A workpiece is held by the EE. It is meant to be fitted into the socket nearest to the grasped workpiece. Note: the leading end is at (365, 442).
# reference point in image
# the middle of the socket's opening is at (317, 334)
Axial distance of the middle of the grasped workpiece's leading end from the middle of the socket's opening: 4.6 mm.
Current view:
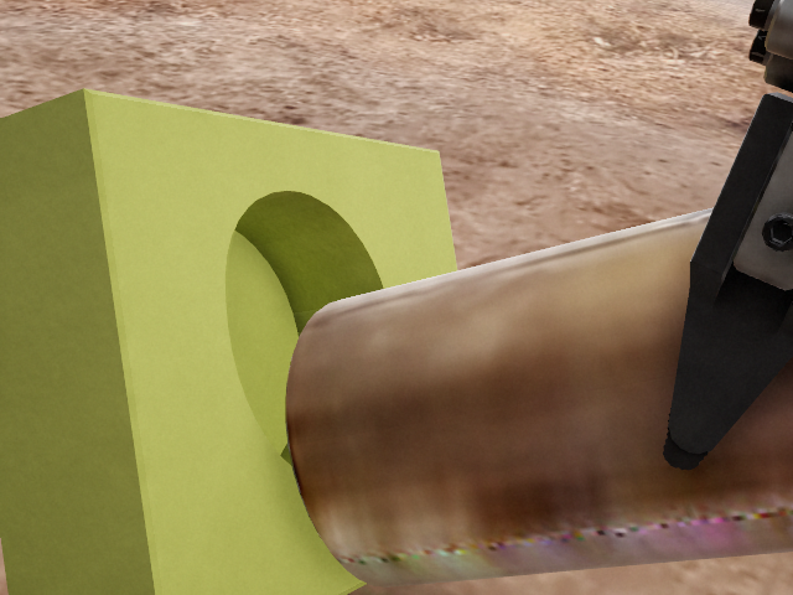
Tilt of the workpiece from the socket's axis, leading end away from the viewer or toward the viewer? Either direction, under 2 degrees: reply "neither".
neither
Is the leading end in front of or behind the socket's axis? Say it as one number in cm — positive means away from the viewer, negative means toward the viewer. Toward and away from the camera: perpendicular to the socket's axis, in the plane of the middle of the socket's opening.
+0.71
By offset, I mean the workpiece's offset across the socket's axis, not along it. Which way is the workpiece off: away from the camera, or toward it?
away
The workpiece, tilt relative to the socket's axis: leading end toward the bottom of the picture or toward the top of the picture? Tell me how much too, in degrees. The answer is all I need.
Down, 3 degrees
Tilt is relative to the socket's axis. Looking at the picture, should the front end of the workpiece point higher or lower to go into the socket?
higher
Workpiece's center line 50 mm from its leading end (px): (570, 409)
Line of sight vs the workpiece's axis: 57 degrees
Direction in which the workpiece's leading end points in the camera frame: [-0.85, 0.20, 0.49]
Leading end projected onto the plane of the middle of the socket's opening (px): (348, 443)
